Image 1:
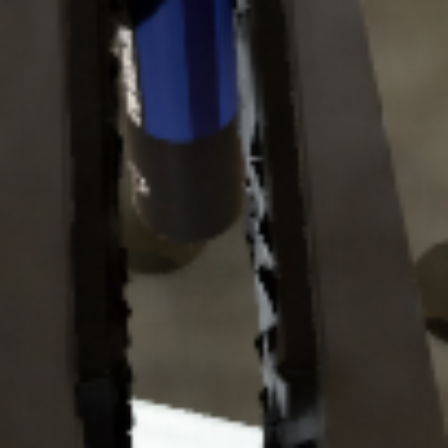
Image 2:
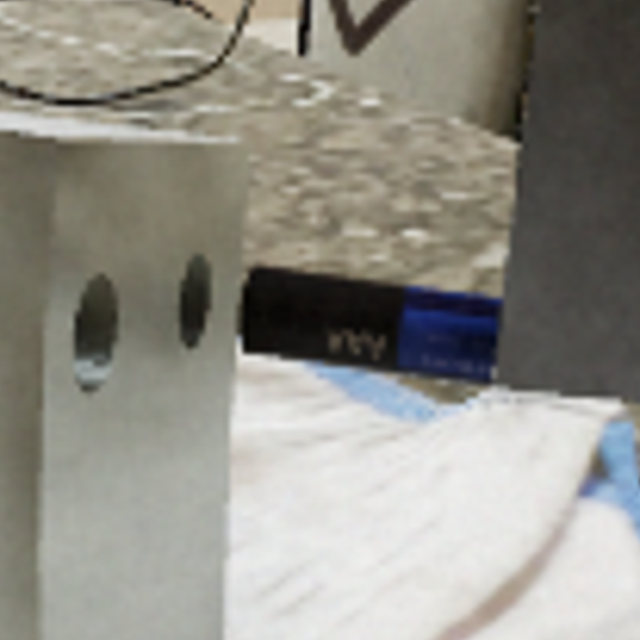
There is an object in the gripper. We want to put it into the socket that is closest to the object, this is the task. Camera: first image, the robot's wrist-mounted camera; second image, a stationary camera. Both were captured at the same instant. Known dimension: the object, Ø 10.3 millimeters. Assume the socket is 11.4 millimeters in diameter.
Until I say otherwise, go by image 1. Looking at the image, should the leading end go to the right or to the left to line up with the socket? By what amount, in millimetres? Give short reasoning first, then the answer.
Leading end at (190, 200), socket at (150, 220)
Gap along the axis ≈ 6.9 mm
Pushed straight in, it lands at (186, 234)
Its miss has a component of 36.4 px to the right
Scale that way ≈ 10.54 px/mm
Offset = 36.4 / 10.54 = 3.5 mm
So: left, 3.5 mm

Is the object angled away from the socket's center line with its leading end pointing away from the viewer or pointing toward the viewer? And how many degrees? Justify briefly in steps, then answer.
If it were straight, the object would be seen about 28° from end-on
It's seen about 31° from end-on
Its back end leans 31 - 28 = 3° away from the viewer, so its leading end points toward the viewer
So: toward, 3°

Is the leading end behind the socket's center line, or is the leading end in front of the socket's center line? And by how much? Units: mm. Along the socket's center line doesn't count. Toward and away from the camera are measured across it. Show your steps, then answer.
Image 1: leading end at (190, 200), socket at (150, 220)
Image 2: leading end at (243, 307), socket at (195, 301)
Let g be the gap along the axis, d the offset away from image 1's camera, and s the offset to the right in image 1
s ≈ 3.5 mm
In image 1 it looks 2.2 mm out along the axis: 0.46 g + 0.89 d - 0.02 s = 2.2
In image 2 it looks 5.5 mm out along the axis: 0.95 g + 0.08 d - 0.29 s = 5.5
Solving: g = 6.9 mm, d = -1.0 mm
So: in front, 1.0 mm

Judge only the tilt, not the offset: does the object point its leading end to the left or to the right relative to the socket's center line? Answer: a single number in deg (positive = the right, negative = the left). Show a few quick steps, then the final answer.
Leading end at (190, 200)
20 mm back along its center line: (181, 78)
If it were straight, that would be at (205, 90)
The difference has a component of 25.6 px to the left
At about 11.88 px/mm, that's 25.6 / 11.88 = 2.2 mm
Its back end leans asin(2.2 / 20) = 6° that way, so its leading end points to the right
So: +6
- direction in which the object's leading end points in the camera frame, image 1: [0.03, 0.58, 0.81]
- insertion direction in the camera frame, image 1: [-0.08, 0.53, 0.84]
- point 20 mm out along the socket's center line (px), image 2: (362, 322)
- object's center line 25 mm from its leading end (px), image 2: (464, 338)
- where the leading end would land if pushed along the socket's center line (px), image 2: (185, 299)
